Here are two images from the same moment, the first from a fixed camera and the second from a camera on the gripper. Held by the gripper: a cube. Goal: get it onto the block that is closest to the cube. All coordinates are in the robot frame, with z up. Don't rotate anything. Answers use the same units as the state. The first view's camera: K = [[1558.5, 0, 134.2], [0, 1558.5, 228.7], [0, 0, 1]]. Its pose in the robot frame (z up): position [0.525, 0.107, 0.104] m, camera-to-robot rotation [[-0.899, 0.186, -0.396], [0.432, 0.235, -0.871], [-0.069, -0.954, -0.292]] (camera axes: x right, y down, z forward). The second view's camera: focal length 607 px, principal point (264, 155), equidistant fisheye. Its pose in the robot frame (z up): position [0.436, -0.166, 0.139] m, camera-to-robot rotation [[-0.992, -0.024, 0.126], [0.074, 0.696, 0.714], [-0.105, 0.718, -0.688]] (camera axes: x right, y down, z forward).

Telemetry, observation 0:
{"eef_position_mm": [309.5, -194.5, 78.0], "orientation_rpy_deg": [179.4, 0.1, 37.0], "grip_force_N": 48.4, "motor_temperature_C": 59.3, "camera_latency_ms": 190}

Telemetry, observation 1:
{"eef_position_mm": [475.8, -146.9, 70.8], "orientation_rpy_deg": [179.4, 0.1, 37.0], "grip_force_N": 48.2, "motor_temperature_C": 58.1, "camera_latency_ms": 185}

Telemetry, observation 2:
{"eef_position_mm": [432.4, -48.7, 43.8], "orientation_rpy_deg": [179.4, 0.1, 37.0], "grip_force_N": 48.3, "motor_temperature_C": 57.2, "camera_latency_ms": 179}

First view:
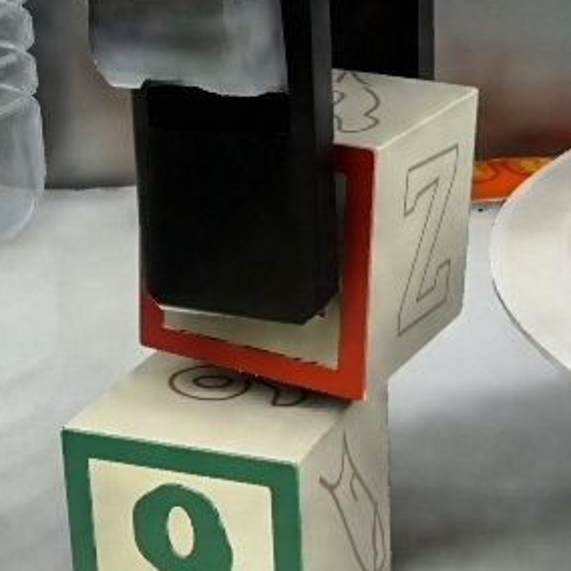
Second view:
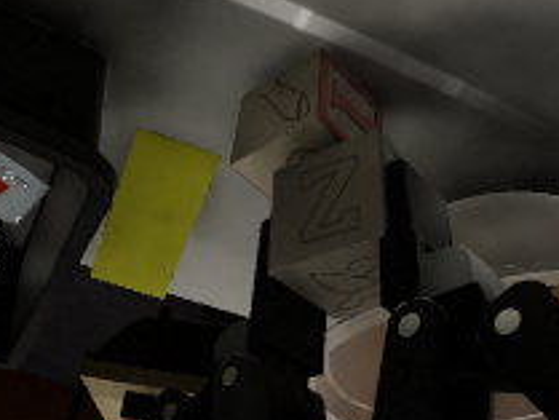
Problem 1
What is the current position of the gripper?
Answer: [432.4, -48.7, 43.8]

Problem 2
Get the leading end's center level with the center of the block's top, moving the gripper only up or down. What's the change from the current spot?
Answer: [0.0, 0.0, -4.3]

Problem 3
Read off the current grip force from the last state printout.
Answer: 48.3 N
